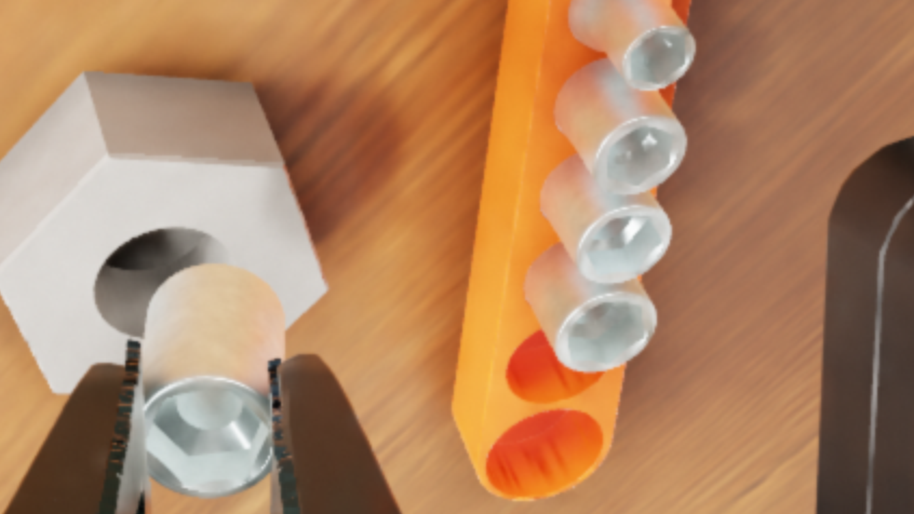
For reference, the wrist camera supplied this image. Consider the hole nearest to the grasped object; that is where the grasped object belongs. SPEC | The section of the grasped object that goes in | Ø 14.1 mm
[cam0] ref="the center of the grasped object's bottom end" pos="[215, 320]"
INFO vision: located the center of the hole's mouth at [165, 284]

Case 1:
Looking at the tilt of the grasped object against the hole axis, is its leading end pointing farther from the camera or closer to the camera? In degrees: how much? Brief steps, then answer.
Leading end at [215, 320]
20 mm back along its center line: [210, 437]
If it were straight, that would be at [262, 460]
The difference has a component of 31.3 px closer to the camera
At about 7.46 px/mm, that's 31.3 / 7.46 = 4.2 mm
Its tail end leans asin(4.2 / 20) = 12° that way, so its leading end points farther from the camera
=> 12° farther

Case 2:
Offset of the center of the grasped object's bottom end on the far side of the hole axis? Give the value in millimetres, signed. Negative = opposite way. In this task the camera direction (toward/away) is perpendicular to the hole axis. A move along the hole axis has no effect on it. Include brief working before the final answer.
Leading end at [215, 320], hole at [165, 284]
Gap along the axis ≈ 19.1 mm
Pushed straight in, it lands at [177, 205]
Its miss has a component of 72.2 px closer to the camera
Scale that way ≈ 6.97 px/mm
Offset = 72.2 / 6.97 = 10.4 mm
=> -10.4

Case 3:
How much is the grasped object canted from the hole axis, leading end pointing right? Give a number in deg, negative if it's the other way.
+11

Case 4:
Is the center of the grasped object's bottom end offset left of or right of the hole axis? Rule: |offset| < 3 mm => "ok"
Right
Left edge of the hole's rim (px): [95, 307]
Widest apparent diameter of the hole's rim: 145 px
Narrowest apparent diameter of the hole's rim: 108 px
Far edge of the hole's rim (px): [182, 335]
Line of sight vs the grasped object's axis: 32°
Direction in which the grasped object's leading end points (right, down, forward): [0.04, -0.53, 0.84]
